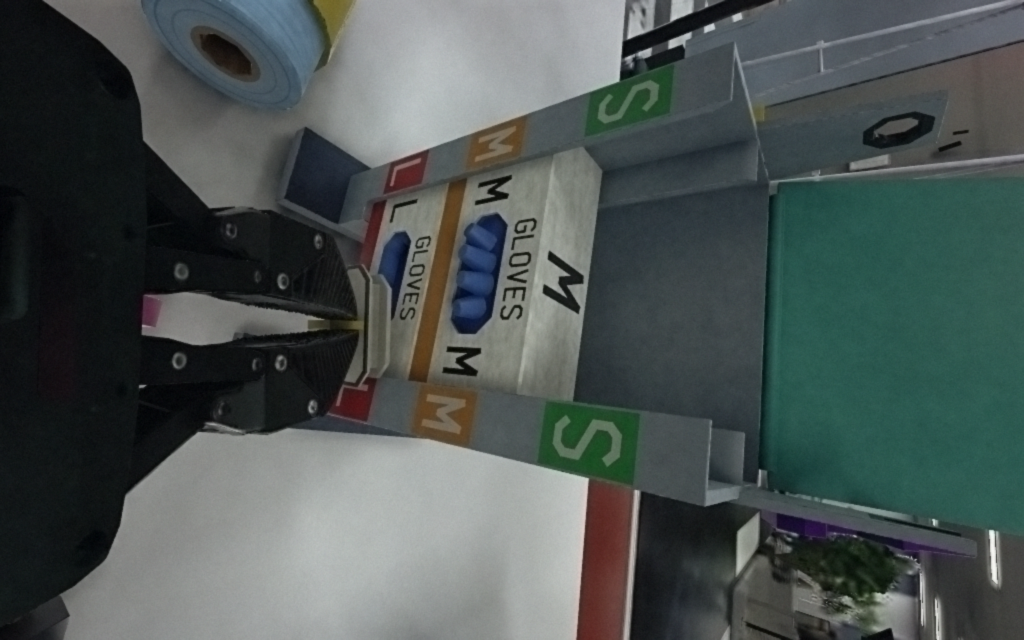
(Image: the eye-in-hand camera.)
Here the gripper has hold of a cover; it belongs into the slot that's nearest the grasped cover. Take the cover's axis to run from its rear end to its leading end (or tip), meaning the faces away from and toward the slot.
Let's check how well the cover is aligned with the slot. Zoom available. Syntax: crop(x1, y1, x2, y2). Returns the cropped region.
crop(220, 150, 580, 510)
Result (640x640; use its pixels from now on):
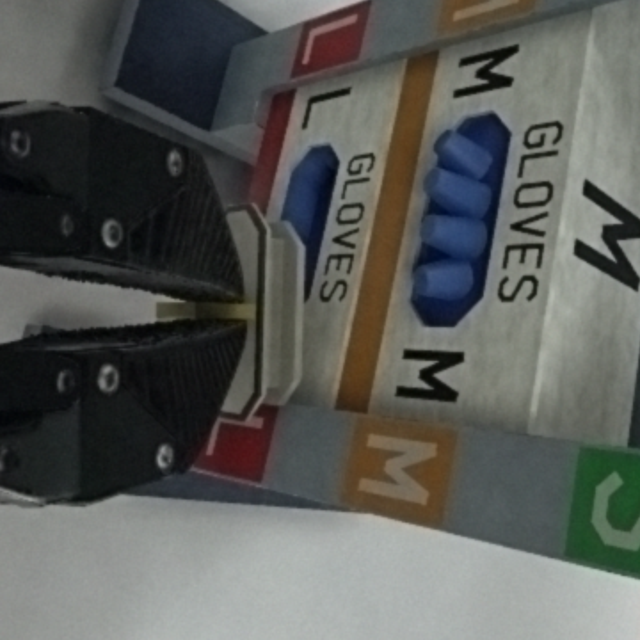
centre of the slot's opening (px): [298, 230]
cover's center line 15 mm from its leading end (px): [226, 311]
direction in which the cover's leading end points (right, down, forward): [0.63, 0.04, 0.77]
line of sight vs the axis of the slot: 57°
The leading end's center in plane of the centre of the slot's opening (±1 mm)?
no
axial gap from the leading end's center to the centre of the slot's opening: 11.1 mm
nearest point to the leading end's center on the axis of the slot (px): [268, 218]
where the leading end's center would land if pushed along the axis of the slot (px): [308, 322]
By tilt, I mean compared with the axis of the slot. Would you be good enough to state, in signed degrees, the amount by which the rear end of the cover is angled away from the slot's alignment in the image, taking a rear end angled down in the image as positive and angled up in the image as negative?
+13°
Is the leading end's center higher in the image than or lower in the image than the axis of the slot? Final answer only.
lower
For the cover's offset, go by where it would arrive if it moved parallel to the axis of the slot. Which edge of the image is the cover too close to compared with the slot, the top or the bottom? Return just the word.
bottom
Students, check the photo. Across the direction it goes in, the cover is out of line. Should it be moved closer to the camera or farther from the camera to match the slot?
Farther
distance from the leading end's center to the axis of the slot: 32.6 mm
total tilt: 13°
